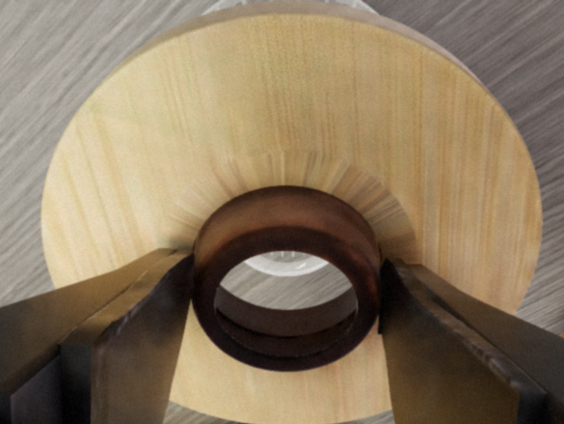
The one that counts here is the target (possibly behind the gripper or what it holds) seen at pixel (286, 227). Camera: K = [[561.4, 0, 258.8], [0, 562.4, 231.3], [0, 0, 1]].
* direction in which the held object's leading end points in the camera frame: [0.04, -0.55, 0.84]
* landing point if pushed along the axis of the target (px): (286, 237)
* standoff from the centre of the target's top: 2.1 mm
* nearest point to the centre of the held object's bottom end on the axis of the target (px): (286, 232)
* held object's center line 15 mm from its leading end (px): (285, 276)
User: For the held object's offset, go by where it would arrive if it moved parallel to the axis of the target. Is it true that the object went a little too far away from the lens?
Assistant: Yes
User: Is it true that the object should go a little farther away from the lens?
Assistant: No
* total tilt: 0°
